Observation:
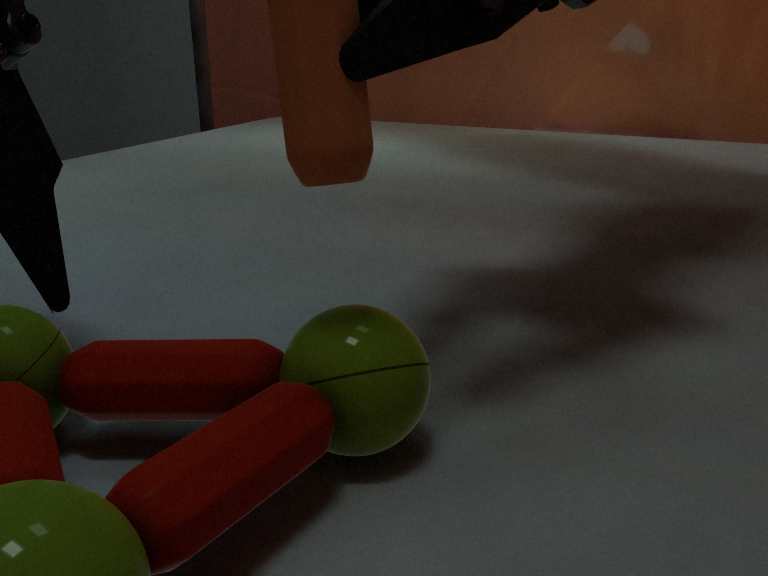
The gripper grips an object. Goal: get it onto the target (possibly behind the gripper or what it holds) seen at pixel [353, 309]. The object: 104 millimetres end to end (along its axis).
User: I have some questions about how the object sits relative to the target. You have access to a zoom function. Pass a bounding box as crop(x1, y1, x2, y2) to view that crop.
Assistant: crop(220, 110, 500, 390)
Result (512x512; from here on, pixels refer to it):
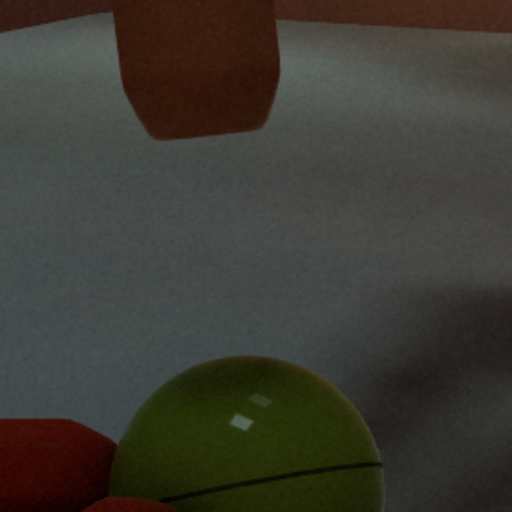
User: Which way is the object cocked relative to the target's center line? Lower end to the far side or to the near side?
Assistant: Near side
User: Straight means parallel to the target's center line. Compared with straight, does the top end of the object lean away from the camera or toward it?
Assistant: away
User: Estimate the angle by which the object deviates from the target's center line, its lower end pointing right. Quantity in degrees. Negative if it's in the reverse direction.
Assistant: 5
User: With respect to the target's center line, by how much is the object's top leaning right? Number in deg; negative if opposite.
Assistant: -5
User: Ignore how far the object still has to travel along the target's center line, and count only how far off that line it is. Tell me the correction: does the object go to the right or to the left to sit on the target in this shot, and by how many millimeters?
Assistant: To the right, 1.0 millimeters
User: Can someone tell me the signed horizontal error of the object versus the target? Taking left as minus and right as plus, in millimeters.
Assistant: -1.0 mm
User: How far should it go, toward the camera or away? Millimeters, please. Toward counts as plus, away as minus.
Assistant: -8.2 mm
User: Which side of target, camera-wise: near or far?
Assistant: Near.
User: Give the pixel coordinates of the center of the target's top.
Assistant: (243, 364)
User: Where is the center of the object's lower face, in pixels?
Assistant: (235, 365)
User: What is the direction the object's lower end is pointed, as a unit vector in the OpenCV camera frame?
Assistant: [0.11, 0.98, 0.14]
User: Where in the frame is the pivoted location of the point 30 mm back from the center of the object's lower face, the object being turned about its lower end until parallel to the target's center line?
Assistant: (227, 108)
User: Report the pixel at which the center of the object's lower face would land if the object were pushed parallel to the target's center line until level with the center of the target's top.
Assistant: (236, 390)
